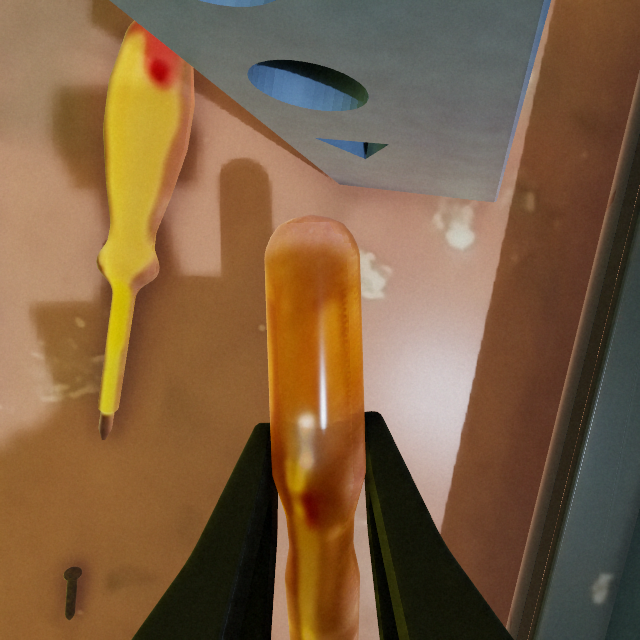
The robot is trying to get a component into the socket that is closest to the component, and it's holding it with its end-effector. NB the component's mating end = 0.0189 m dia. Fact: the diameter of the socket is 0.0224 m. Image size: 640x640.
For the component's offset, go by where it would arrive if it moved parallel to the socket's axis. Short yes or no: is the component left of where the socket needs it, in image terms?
No
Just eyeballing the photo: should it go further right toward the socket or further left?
It should go further left.
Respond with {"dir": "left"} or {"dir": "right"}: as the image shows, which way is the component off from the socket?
{"dir": "right"}
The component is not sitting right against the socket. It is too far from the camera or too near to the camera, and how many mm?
Too far from the camera, by 3 mm.
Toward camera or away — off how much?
3 mm away from the camera.
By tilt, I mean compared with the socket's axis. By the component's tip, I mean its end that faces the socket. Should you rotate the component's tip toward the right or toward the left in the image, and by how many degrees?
Toward the right, 11°
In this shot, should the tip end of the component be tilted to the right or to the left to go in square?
It should be tilted to the right.
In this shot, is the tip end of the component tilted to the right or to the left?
It's tilted to the left.
